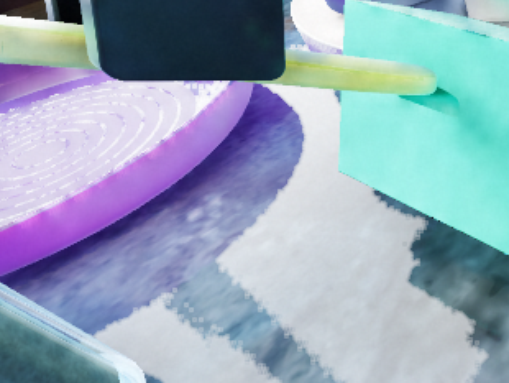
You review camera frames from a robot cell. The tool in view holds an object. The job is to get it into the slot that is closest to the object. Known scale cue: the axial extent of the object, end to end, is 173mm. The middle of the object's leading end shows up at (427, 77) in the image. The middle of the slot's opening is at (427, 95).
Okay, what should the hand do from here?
Tilt the object's rear end 4° down in the image, pivoting on its leading end. Shift the object 4 mm down in the image and 4 mm away from the camera. Then guide it straight in.
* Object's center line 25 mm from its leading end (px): (323, 68)
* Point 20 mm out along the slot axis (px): (353, 97)
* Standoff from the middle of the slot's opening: 3 mm
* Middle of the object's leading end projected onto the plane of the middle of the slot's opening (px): (436, 77)
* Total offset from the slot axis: 6 mm
